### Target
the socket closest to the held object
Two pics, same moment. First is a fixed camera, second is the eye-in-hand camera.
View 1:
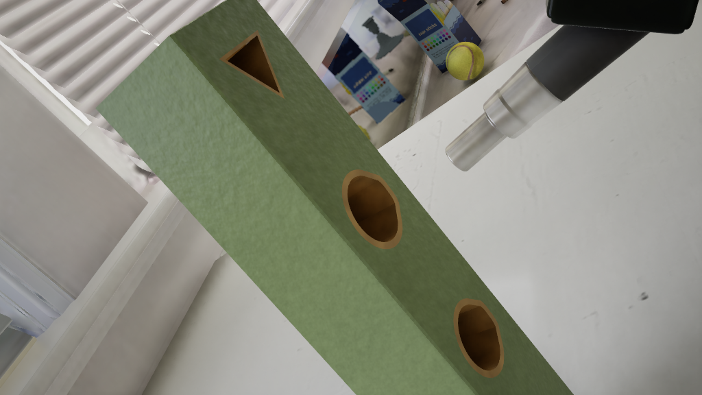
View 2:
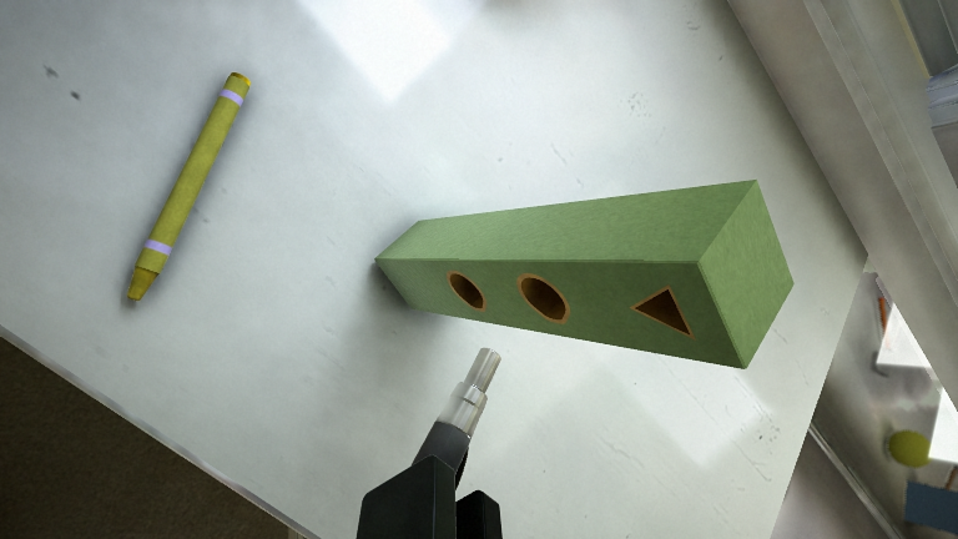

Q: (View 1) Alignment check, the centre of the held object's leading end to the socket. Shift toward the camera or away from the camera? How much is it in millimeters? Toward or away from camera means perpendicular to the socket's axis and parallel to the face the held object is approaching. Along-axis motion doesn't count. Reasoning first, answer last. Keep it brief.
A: View 1: leading end at (455, 160), socket at (374, 207)
View 2: leading end at (491, 353), socket at (543, 299)
Let g be the gap along the axis, d the offset away from view 1's camera, and s the offset downward in view 1
s ≈ -0.5 mm
In view 1 it looks 18.1 mm out along the axis: 0.82 g + 0.57 d = 18.1
In view 2 it looks -0.9 mm across the axis (right is positive): 0.61 d - 0.79 s = -0.9
Solving: g = 23.5 mm, d = -2.1 mm
Answer: away, 2.1 mm

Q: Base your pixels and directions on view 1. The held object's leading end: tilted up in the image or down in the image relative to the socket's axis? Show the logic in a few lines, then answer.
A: Leading end at (455, 160)
30 mm back along its center line: (580, 49)
If it were straight, that would be at (598, 81)
The difference has a component of 37.3 px up in the image
At about 5.91 px/mm, that's 37.3 / 5.91 = 6.3 mm
Its rear end leans asin(6.3 / 30) = 12° that way, so its leading end points down in the image
Answer: down

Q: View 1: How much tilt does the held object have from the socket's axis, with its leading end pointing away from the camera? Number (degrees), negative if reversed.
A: -8
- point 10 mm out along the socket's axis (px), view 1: (409, 188)
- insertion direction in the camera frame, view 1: [-0.70, 0.40, 0.59]
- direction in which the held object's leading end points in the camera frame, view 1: [-0.65, 0.61, 0.46]
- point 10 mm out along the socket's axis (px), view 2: (522, 323)
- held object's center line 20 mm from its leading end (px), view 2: (456, 422)
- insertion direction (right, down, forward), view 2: [0.64, -0.64, 0.44]
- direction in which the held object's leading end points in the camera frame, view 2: [0.43, -0.77, 0.48]
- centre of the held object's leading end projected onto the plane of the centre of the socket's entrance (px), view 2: (543, 294)
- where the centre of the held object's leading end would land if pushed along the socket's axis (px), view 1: (368, 208)

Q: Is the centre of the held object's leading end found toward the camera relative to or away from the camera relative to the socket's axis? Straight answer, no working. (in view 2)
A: toward
